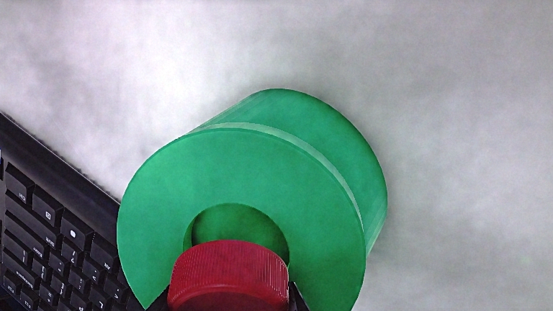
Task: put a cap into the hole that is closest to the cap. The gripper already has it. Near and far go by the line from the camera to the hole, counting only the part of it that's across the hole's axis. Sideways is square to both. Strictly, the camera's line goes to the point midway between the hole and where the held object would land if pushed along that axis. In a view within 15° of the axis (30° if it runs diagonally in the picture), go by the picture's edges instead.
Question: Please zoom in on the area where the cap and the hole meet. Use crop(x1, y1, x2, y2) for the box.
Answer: crop(110, 101, 320, 311)
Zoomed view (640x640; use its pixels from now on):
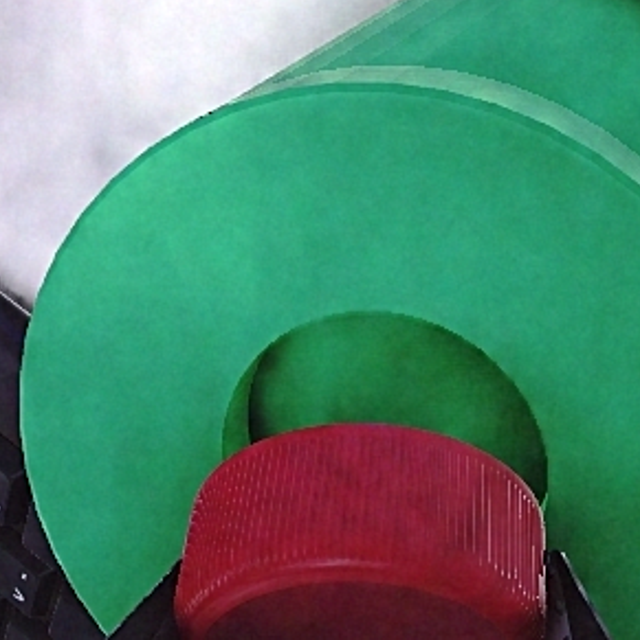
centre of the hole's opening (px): (381, 467)
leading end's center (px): (369, 532)
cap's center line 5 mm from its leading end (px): (364, 584)
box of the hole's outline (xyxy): [222, 311, 547, 614]
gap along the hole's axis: 14.4 mm
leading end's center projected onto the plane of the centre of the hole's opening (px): (406, 455)

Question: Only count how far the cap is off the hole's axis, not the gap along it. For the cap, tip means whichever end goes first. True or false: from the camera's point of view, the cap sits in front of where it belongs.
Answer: True

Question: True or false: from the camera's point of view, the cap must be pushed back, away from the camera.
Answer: True

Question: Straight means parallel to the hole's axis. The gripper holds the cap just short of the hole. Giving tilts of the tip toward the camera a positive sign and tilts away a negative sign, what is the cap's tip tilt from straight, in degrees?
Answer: +20°

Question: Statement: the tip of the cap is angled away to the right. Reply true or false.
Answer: false
